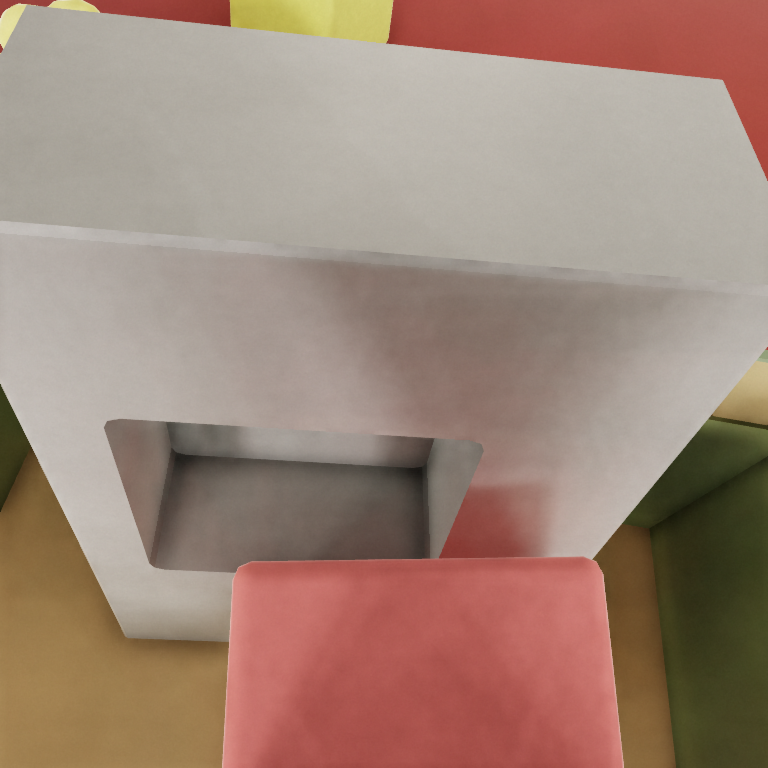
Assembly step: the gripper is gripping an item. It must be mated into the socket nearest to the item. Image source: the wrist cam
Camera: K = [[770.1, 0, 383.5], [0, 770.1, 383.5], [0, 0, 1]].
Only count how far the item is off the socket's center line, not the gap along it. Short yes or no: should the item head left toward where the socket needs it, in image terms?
Yes

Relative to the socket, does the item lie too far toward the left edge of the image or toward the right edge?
It lies too far toward the right edge.

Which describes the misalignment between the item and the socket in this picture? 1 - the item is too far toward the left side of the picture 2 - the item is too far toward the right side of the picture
2

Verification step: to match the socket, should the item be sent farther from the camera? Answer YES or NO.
NO

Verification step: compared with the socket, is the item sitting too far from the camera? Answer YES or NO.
YES

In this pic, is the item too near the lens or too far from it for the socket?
Too far

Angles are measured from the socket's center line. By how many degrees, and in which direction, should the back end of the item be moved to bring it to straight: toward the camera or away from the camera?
15.5°, toward the camera

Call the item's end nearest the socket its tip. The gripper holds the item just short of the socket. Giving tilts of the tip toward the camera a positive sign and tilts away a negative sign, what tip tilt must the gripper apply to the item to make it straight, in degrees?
-15.5°
